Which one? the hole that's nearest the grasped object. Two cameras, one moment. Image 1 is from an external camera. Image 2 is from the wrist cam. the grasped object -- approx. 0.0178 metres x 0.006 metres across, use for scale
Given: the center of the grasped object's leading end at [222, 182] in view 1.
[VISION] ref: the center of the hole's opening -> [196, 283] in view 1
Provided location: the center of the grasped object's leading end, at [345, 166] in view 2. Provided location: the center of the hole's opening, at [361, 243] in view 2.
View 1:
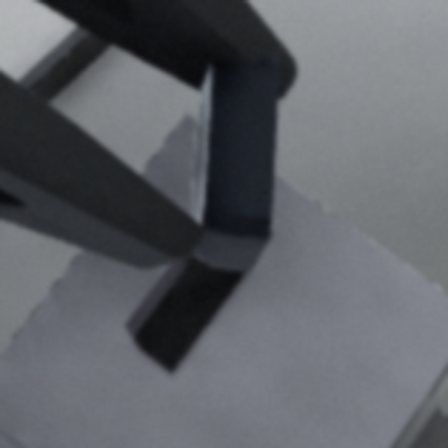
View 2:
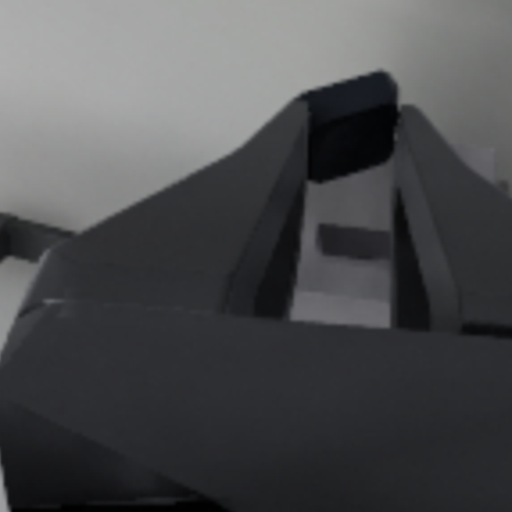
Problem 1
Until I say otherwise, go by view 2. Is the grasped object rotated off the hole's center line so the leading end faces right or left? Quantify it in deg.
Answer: left, 5°
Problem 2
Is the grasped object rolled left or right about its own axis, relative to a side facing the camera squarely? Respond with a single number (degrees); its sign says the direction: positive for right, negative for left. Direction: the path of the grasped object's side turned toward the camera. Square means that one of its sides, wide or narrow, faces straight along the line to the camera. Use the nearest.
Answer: 26
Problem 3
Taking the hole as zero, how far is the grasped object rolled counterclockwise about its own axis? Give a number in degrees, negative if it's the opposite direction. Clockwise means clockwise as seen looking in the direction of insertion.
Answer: 32
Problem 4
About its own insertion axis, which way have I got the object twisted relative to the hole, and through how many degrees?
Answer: Counterclockwise, through 32 degrees.
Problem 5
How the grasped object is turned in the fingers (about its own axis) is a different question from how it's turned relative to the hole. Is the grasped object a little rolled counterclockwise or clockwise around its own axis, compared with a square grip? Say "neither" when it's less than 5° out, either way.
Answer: counterclockwise
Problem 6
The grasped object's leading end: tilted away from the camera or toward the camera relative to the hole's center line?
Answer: toward
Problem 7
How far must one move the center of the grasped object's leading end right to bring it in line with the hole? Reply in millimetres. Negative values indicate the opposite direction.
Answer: 1.8
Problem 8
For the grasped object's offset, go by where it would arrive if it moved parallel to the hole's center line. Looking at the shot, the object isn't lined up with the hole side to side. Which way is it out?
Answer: Left
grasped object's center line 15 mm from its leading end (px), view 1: [238, 145]
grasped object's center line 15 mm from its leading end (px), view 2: [348, 108]
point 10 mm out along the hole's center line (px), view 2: [359, 216]
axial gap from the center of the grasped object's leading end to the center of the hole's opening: 26.9 mm
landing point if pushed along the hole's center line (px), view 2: [352, 244]
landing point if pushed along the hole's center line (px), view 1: [203, 268]
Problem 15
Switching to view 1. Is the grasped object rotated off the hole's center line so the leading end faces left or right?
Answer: left
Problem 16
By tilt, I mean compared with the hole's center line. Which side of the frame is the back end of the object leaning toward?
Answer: Right
